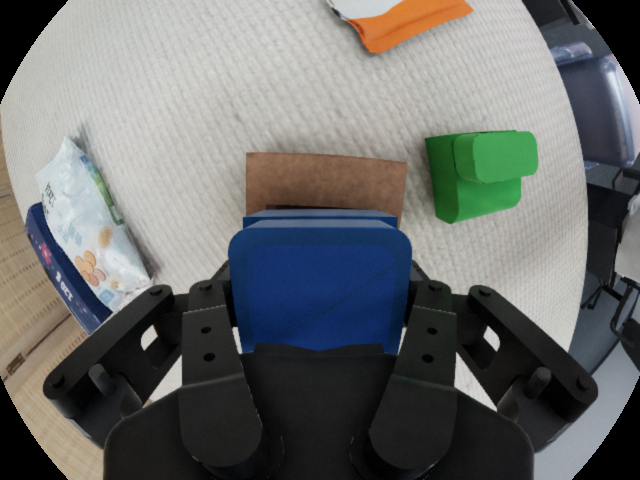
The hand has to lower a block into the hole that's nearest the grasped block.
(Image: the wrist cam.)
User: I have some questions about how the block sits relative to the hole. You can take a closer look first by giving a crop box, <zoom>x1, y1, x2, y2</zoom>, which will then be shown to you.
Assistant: <zoom>230, 170, 450, 390</zoom>
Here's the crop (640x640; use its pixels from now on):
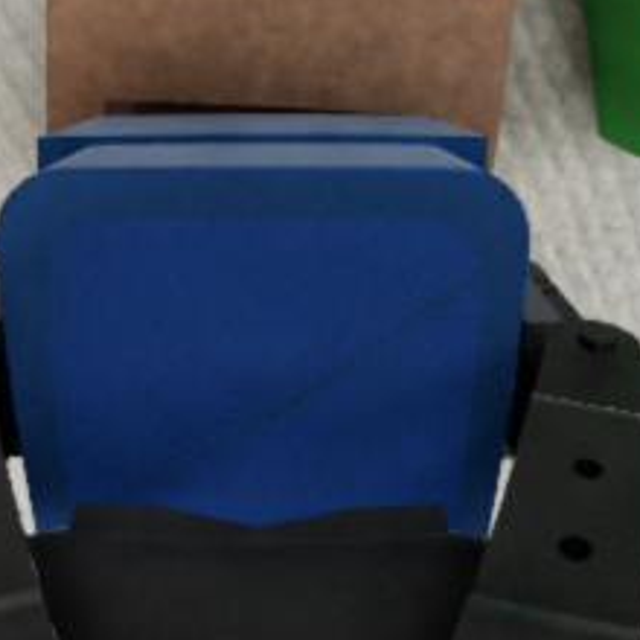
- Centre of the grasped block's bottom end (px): (262, 275)
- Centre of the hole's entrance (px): (262, 262)
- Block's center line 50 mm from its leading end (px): (262, 393)
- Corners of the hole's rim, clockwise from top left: (104, 99), (435, 117), (394, 395), (111, 384)
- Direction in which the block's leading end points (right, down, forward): [0.00, -0.20, 0.98]
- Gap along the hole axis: 7.3 mm
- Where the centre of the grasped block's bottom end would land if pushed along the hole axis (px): (261, 260)
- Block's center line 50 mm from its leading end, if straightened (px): (269, 434)
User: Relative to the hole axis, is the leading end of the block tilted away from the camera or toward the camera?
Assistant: Away
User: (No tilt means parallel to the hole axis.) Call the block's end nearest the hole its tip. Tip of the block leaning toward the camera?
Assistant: No
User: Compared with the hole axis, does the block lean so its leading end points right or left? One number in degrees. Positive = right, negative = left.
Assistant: 1
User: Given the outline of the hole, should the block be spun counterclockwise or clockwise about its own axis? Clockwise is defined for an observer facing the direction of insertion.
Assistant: Clockwise
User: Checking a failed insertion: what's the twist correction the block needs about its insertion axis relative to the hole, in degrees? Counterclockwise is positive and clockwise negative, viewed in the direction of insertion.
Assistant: -3°
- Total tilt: 7°
